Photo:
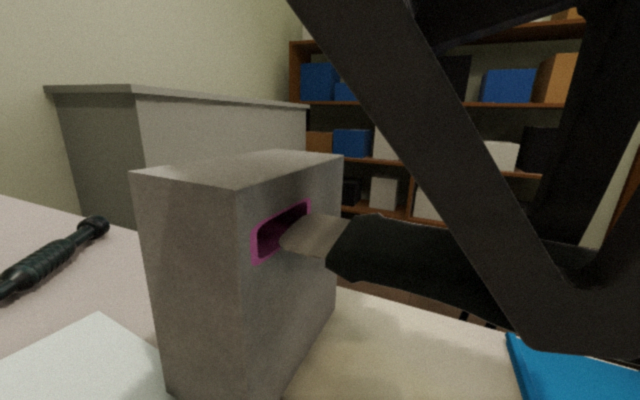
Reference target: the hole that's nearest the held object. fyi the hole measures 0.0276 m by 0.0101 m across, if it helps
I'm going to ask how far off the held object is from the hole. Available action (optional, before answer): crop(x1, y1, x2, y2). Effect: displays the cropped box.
crop(160, 30, 530, 400)
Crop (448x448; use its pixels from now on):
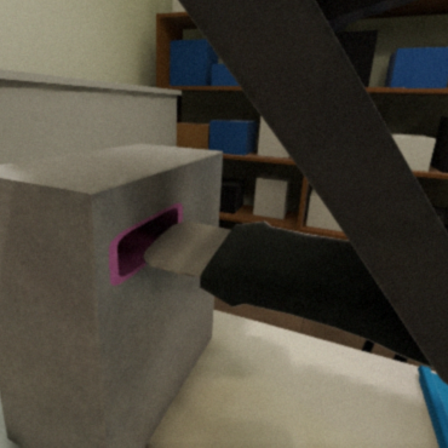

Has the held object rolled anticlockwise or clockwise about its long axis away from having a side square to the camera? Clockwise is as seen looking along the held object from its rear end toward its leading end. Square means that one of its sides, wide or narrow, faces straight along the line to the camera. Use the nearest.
anticlockwise

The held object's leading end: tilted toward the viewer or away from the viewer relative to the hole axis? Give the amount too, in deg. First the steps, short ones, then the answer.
If it were straight, the held object would be seen about 62° from end-on
It's seen about 63° from end-on
Its rear end leans 63 - 62 = 1° away from the viewer, so its leading end points toward the viewer
Final answer: toward, 1°

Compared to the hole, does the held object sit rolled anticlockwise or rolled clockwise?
anticlockwise

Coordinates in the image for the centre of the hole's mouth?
(152, 238)

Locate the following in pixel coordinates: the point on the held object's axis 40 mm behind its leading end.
(332, 277)

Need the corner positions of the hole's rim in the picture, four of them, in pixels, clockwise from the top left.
(117, 238), (178, 205), (177, 238), (118, 281)

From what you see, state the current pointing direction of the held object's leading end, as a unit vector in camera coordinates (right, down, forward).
[-0.91, -0.16, 0.38]

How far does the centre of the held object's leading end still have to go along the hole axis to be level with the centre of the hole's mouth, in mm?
1.8 mm

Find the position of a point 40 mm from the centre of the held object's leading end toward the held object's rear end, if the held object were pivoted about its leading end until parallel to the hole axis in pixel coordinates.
(332, 276)

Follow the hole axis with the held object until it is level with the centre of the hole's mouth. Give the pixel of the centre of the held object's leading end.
(152, 236)
